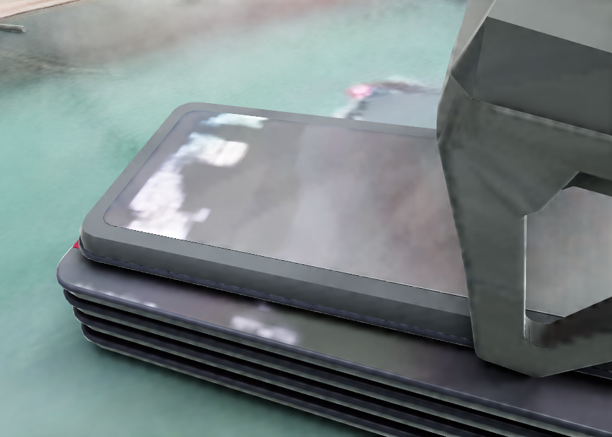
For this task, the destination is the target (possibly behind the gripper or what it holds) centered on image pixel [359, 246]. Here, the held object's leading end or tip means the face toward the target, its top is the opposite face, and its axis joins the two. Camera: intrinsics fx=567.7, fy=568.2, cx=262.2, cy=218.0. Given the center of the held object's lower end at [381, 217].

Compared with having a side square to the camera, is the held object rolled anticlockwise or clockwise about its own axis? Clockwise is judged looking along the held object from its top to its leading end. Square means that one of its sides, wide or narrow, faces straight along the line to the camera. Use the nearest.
Clockwise
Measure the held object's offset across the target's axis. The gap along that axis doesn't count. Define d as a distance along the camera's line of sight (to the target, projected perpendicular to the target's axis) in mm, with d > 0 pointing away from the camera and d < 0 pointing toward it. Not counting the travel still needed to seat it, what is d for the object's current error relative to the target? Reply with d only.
9.5
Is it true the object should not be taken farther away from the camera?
Yes
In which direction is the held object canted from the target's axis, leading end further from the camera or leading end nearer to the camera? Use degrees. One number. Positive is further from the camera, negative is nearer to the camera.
1
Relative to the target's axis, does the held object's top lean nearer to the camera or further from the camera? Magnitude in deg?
Nearer, 1°
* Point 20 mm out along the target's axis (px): [360, 191]
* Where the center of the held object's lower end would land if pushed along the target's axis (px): [381, 224]
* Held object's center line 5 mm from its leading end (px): [382, 204]
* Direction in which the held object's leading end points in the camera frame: [0.10, 0.73, 0.68]
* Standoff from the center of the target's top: 2.7 mm
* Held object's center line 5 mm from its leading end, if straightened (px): [382, 204]
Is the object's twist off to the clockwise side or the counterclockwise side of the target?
counterclockwise
